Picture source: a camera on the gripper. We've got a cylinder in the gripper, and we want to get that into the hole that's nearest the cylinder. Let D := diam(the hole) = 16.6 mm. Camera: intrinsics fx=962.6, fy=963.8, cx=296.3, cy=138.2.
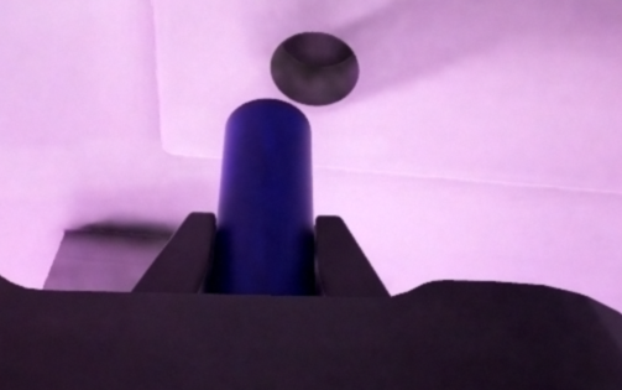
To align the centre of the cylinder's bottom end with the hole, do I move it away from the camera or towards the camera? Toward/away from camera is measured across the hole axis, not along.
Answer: Towards

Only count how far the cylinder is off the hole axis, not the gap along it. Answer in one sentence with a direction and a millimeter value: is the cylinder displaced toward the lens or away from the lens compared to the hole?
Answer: It is displaced 7.2 mm away from the lens.

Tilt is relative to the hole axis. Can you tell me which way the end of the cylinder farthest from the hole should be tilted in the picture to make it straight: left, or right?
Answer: Left

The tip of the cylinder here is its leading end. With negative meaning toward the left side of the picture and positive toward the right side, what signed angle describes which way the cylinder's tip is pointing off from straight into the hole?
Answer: -5°
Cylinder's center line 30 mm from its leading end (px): (262, 246)
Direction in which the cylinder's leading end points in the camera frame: [0.01, -0.62, 0.79]

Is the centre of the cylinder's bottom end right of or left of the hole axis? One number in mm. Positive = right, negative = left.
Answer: -6.8
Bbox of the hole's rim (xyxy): [271, 32, 358, 105]
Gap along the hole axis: 11.8 mm
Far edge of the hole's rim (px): (308, 105)
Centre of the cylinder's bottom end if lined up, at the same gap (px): (309, 106)

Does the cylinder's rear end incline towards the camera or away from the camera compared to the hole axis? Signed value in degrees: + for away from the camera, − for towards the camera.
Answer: -1
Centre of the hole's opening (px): (314, 70)
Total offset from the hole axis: 9.9 mm
